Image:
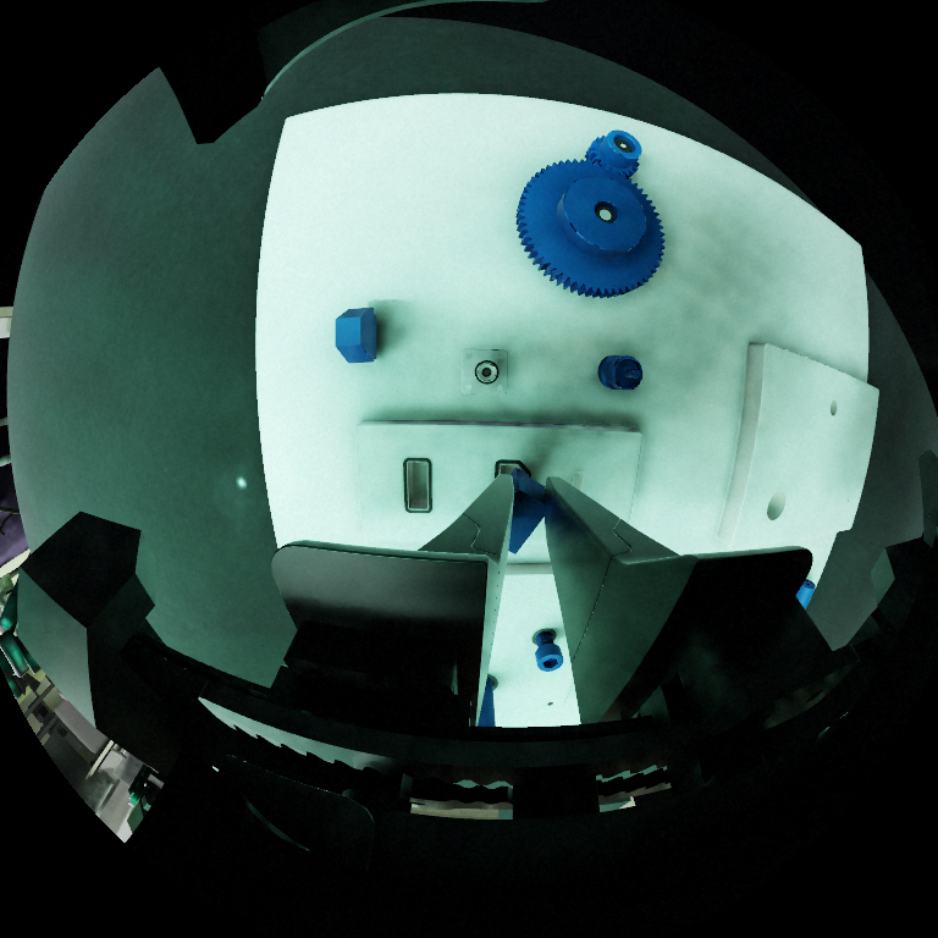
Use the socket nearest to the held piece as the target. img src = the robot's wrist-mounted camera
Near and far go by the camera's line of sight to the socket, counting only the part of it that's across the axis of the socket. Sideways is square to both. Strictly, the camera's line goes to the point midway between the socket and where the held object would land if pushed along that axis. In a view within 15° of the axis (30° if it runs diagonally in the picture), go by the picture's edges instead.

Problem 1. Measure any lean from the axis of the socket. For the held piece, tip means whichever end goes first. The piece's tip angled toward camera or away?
toward
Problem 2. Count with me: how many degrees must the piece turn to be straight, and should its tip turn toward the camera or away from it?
4 degrees, away from the camera.
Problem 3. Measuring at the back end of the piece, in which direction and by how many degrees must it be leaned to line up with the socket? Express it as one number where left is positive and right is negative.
-6°
